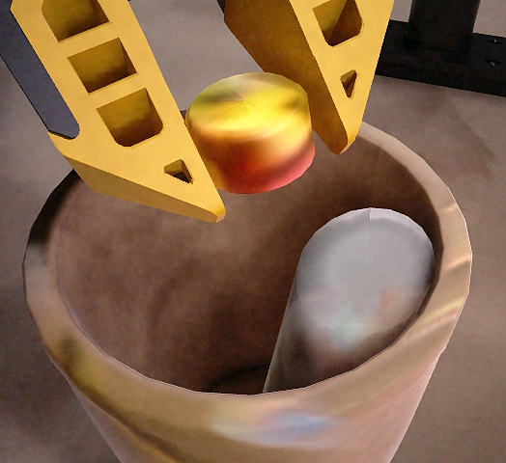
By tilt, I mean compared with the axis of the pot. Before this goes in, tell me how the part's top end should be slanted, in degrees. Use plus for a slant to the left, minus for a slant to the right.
-8°
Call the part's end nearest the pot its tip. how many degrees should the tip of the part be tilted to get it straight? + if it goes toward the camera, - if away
-2°
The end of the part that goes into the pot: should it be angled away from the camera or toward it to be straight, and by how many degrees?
Away from the camera, 2°
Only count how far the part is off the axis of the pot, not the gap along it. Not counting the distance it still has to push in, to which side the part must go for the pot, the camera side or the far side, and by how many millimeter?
To the camera side, 0.7 mm.
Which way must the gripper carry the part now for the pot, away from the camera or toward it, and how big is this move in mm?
Toward the camera, 0.7 mm.
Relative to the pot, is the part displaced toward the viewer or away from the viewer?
Away from the viewer
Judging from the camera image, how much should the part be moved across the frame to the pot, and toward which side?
2.1 mm toward the left
